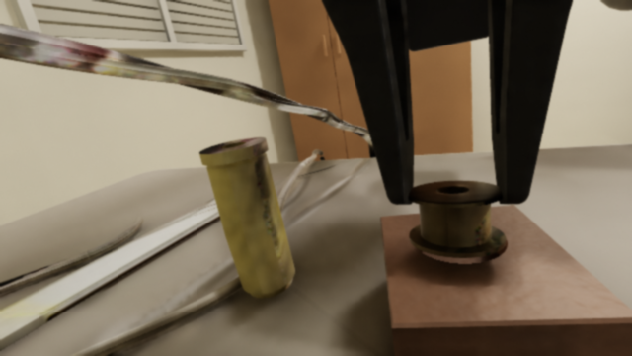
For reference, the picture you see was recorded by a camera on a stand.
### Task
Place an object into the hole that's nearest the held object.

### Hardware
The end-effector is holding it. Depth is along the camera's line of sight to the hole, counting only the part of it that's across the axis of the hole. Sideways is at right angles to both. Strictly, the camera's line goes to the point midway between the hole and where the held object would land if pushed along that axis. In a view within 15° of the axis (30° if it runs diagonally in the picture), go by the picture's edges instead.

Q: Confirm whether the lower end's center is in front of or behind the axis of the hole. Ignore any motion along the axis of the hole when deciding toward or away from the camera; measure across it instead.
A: In front
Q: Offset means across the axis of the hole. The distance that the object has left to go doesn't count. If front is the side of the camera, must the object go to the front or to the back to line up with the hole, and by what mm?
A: To the back, 9.2 mm.
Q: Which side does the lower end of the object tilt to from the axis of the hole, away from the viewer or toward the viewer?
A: Toward
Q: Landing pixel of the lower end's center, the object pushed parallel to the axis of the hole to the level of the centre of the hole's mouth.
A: (455, 258)
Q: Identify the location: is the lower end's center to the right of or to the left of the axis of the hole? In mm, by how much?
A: 0.5 mm left
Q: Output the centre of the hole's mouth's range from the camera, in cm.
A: 9.2 cm
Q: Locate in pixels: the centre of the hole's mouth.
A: (457, 239)
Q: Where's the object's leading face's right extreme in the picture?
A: (505, 240)
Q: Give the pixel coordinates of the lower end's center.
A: (454, 238)
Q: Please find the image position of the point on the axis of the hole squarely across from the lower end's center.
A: (456, 220)
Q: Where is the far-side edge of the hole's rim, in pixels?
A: (456, 219)
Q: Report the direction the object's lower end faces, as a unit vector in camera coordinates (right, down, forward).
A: [0.12, 0.98, 0.18]
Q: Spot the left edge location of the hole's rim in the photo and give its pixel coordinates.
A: (412, 237)
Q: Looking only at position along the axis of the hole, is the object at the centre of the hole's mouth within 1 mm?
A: No
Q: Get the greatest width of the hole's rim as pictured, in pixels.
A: 95
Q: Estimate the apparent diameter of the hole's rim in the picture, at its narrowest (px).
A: 44
